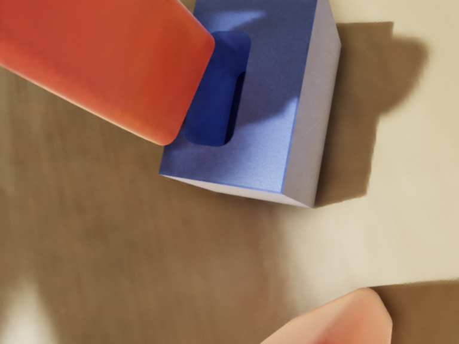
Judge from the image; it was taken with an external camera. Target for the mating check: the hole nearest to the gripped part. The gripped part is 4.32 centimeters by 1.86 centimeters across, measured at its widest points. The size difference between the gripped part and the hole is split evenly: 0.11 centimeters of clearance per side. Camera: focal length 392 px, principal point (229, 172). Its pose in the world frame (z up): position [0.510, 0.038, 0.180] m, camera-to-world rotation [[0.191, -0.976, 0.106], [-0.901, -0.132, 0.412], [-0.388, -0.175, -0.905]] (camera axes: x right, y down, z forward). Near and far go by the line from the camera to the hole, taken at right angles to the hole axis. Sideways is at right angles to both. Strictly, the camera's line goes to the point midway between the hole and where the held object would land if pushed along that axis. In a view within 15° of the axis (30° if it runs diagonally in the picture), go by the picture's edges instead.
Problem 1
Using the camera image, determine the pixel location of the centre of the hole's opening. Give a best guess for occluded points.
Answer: (217, 87)
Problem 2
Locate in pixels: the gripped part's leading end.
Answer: (175, 86)
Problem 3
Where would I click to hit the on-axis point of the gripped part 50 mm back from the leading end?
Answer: (70, 8)
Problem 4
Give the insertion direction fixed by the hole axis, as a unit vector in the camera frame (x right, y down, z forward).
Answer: [0.39, 0.17, 0.90]
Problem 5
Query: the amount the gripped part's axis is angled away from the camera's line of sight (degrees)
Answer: 39 degrees
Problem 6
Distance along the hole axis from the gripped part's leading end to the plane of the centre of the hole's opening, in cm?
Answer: 1.17 cm
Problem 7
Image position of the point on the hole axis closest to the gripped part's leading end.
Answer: (203, 74)
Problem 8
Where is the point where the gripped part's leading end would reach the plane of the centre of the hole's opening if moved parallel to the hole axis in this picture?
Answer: (191, 97)
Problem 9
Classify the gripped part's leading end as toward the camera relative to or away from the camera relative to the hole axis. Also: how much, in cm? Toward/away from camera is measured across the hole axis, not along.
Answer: Away, 0.64 cm
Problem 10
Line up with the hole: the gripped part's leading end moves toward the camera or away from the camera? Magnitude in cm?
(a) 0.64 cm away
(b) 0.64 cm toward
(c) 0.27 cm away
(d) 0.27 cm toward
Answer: b
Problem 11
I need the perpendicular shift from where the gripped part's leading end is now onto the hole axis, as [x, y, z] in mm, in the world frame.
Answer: [4.8, -10.3, 0.0]
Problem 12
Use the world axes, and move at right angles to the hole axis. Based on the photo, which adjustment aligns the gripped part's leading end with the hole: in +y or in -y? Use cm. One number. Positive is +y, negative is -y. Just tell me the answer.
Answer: -1.03
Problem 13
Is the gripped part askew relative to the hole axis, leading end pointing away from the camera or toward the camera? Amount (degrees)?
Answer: Toward, 1 degree
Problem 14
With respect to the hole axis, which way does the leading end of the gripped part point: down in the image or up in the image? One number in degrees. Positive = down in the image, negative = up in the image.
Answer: 0
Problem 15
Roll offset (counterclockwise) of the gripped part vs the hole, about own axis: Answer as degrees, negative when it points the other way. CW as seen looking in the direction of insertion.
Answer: -13
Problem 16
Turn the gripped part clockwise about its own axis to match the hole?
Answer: No
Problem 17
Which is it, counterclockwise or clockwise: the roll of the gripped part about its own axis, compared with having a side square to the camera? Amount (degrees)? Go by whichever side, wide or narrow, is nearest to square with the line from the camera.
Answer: Counterclockwise, 15 degrees
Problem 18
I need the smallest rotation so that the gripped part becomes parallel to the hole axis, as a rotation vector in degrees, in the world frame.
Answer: [0, -1, 0]
